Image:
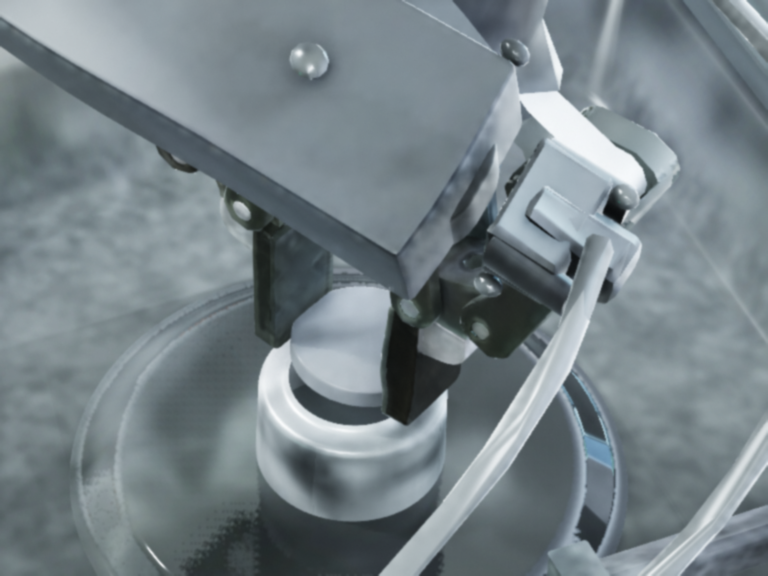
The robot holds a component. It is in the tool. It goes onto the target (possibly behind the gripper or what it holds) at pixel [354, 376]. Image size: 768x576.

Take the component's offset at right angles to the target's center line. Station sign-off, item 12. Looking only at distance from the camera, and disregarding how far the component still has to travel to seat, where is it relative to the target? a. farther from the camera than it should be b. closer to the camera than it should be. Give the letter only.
a
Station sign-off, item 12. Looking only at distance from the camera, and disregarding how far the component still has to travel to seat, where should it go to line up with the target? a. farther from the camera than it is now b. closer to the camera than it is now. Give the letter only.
b
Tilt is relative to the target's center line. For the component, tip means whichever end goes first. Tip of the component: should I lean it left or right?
Right.
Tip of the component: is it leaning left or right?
Left.
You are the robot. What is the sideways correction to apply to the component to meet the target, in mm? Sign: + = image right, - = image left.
-1.8 mm
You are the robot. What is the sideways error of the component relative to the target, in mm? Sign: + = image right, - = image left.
+1.8 mm
